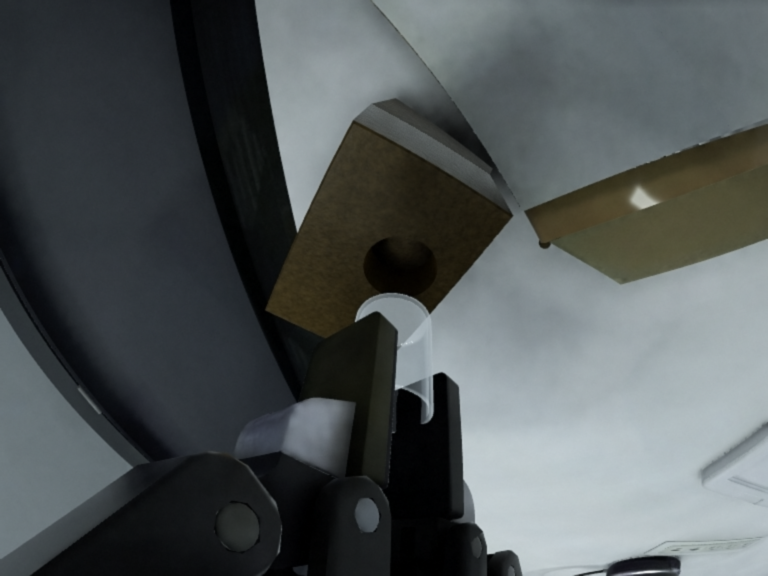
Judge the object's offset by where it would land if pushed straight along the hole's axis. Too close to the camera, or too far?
Too far.
